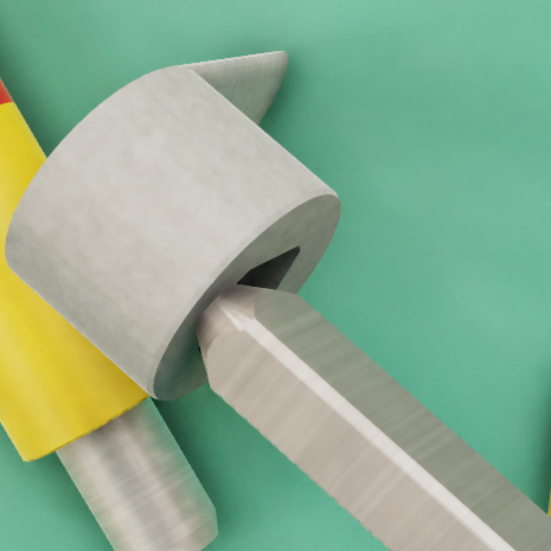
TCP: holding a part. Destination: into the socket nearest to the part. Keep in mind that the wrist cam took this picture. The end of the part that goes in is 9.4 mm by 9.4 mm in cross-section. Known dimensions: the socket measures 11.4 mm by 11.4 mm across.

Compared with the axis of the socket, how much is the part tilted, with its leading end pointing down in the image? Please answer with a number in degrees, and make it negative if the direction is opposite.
0
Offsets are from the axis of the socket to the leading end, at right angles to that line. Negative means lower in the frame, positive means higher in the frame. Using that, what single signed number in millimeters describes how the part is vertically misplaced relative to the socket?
-2.7 mm
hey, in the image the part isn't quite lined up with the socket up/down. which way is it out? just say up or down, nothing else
down
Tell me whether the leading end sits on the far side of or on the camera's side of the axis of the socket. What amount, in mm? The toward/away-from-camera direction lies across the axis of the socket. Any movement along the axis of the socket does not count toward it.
7.7 mm to the camera's side
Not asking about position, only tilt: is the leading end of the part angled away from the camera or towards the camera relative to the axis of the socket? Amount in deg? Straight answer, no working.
0°
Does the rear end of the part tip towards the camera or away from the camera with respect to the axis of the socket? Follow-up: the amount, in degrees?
0°
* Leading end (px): (218, 308)
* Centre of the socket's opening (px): (250, 298)
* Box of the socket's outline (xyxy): [193, 242, 305, 356]
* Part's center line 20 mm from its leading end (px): (374, 448)
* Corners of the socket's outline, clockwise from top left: (243, 272), (305, 242), (256, 322), (193, 356)
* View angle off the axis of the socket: 75°
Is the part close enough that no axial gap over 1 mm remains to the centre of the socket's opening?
Yes
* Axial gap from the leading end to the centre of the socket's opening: 0.5 mm
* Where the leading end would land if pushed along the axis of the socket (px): (214, 305)
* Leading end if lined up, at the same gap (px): (253, 301)
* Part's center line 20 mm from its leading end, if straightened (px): (375, 447)
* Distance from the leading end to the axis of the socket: 8.2 mm
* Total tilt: 0°
